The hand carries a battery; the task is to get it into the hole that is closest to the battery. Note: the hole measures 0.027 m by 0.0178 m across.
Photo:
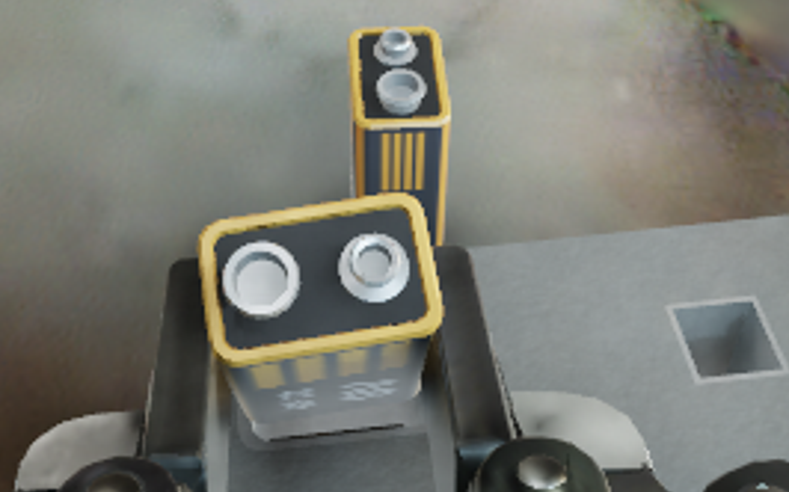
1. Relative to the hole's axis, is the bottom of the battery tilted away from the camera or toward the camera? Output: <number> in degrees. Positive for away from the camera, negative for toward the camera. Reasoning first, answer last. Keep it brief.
Bottom at (326, 354)
30 mm back along its center line: (321, 306)
If it were straight, that would be at (320, 219)
The difference has a component of 74.9 px toward the camera
At about 6.29 px/mm, that's 74.9 / 6.29 = 11.9 mm
Its tail end leans asin(11.9 / 30) = 23° that way, so its bottom points away from the camera
Answer: 23

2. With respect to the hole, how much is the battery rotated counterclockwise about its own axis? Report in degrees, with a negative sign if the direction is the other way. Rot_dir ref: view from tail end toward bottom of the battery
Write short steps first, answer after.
Across its bottom, its midline runs from (237, 369) to (414, 340)
Matched to the hole, that would run from (237, 365) to (414, 343)
So it's rolled about 2° counterclockwise
Answer: 2

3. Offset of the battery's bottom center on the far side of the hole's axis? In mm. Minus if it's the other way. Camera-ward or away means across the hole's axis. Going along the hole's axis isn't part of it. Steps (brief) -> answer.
Bottom at (326, 354), hole at (339, 380)
Gap along the axis ≈ 7.0 mm
Pushed straight in, it lands at (327, 381)
Its miss has a component of 0.8 px toward the camera
Scale that way ≈ 5.77 px/mm
Offset = 0.8 / 5.77 = 0.1 mm
Answer: -0.1

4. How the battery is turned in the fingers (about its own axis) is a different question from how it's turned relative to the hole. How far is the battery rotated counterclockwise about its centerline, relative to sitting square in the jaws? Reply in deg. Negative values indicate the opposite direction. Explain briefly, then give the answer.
Across its bottom, its midline runs from (237, 369) to (414, 340)
Square in the fingers, that would run from (236, 358) to (415, 350)
So it's rolled about 7° counterclockwise
Answer: 7

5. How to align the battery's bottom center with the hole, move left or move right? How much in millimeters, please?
1.8 mm right

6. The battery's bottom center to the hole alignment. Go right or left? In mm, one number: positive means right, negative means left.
1.8

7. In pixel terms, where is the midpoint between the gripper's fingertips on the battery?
(322, 312)

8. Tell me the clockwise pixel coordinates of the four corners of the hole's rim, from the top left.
(245, 340), (418, 322), (439, 423), (253, 443)

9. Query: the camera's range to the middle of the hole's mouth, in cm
18.6 cm

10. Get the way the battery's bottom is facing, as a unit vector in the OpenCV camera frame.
[0.04, 0.40, 0.92]

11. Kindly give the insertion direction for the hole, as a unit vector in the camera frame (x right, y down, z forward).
[0.04, 0.73, 0.68]
